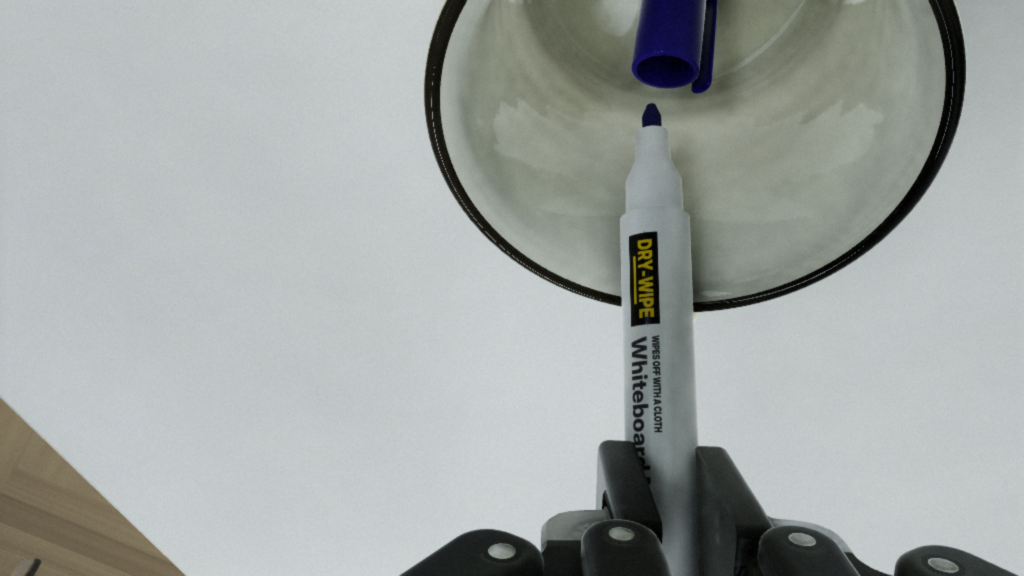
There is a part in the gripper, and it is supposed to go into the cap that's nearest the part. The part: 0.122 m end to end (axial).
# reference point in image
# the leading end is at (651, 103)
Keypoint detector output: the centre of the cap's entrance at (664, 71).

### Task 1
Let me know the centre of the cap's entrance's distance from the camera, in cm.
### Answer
20.1 cm
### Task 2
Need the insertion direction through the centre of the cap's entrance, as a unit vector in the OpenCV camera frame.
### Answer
[0.15, -0.95, 0.27]
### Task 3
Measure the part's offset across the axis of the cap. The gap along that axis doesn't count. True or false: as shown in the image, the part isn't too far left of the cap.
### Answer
False
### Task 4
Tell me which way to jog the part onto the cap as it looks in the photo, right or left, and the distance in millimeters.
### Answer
Right, 2.3 millimeters
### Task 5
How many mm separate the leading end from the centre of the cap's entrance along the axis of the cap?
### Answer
8.4 mm
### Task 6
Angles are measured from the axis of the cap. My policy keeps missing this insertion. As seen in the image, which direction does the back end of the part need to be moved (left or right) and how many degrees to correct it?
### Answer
Left, 8 degrees
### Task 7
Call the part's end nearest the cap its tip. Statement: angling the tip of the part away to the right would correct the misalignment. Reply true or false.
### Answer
true
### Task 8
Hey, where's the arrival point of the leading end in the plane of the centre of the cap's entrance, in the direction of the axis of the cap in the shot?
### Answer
(655, 71)
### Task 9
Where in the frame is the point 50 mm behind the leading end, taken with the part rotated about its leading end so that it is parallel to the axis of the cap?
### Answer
(625, 311)
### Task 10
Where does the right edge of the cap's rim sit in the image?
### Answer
(693, 73)
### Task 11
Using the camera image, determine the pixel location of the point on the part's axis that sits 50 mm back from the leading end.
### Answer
(657, 313)
